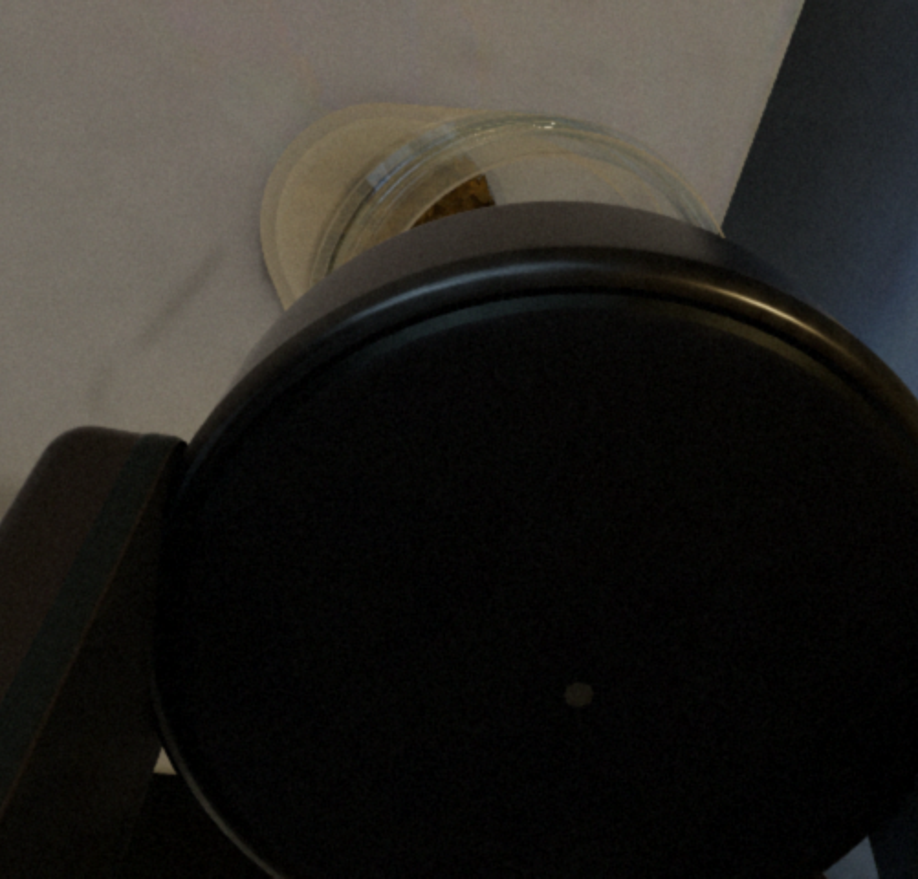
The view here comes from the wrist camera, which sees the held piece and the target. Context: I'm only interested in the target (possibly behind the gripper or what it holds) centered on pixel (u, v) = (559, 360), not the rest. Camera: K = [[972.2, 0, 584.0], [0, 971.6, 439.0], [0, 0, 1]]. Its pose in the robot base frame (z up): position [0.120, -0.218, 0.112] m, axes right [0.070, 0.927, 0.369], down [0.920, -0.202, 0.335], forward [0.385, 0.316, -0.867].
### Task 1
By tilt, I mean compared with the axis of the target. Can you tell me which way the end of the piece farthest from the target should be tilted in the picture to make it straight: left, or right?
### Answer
Right
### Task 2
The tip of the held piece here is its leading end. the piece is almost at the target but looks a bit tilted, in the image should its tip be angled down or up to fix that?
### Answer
its tip should be angled down.
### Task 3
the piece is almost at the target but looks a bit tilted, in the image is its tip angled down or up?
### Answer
its tip is angled up.
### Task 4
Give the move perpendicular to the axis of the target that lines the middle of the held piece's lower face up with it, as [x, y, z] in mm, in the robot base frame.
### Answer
[-3.4, 11.9, 0.0]
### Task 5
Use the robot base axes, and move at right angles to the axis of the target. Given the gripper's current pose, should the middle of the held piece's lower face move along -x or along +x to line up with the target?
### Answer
-x
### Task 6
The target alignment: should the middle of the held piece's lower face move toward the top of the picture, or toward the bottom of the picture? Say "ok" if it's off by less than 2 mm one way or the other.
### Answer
up
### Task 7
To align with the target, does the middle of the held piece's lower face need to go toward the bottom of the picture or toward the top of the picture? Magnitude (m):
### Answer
up, 0.0043 m
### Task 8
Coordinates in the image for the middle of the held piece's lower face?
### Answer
(560, 549)
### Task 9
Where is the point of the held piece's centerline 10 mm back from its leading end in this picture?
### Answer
(572, 629)
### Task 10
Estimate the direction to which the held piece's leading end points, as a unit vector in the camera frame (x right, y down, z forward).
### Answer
[-0.10, -0.40, 0.91]
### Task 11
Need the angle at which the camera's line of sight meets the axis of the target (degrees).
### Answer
26°
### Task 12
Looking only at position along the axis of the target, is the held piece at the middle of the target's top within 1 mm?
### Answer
no
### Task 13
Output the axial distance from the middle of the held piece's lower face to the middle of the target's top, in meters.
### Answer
0.0313 m
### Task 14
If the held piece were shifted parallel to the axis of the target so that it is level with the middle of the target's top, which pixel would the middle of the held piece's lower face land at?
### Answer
(451, 413)
